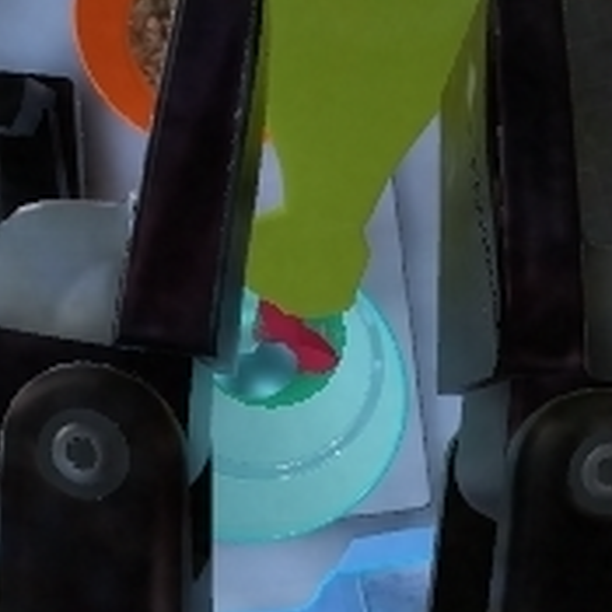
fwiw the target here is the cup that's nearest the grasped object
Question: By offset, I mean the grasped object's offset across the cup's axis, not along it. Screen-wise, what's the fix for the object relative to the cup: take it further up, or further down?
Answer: Take it further down on the screen.

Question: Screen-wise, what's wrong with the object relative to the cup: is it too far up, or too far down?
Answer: It's too far up on the screen.

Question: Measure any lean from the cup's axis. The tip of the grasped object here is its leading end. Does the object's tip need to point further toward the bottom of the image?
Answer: No

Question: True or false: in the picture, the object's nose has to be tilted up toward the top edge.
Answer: True

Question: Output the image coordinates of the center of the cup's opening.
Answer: (242, 396)

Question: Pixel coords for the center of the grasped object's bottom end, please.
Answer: (309, 316)

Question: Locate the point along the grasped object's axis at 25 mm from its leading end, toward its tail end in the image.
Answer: (315, 295)

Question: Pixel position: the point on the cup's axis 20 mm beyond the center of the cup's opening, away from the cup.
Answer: (235, 411)

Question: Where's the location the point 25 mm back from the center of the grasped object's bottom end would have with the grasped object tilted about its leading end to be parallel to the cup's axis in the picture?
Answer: (309, 327)

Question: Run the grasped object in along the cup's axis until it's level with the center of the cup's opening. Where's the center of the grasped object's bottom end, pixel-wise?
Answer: (309, 314)
